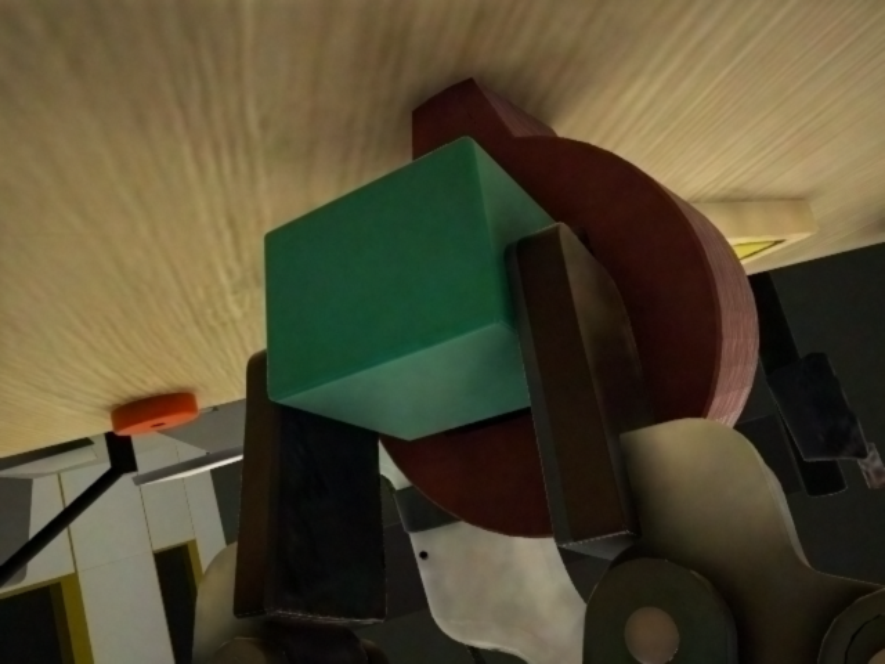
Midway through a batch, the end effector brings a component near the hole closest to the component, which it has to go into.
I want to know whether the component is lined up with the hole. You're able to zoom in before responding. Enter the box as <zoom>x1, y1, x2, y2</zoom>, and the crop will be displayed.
<zoom>270, 120, 800, 650</zoom>
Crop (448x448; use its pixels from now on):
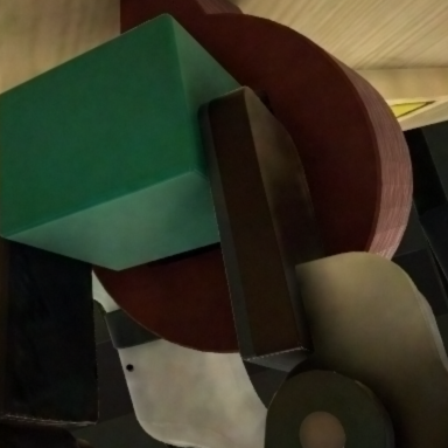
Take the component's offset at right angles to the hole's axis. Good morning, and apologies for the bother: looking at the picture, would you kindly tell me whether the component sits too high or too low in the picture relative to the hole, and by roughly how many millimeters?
Too low, by 0.8 mm
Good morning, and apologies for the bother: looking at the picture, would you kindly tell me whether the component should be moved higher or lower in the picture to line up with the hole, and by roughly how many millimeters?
Higher, by 0.8 mm
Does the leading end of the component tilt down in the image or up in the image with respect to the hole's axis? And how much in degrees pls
Down, 16°
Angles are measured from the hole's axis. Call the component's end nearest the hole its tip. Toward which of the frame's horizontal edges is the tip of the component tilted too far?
Toward the bottom edge
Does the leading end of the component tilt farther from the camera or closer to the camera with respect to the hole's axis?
Closer
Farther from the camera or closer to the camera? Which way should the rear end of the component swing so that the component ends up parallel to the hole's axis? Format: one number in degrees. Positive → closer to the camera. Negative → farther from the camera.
2
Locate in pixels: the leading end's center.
(184,186)
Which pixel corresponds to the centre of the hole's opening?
(203,182)
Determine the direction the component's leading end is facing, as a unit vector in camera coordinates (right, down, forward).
[0.52, 0.28, 0.80]
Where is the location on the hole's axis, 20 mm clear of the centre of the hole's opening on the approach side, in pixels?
(152,182)
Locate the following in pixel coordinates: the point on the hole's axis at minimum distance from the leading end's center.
(183,182)
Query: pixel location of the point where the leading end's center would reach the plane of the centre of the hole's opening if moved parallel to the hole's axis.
(204,186)
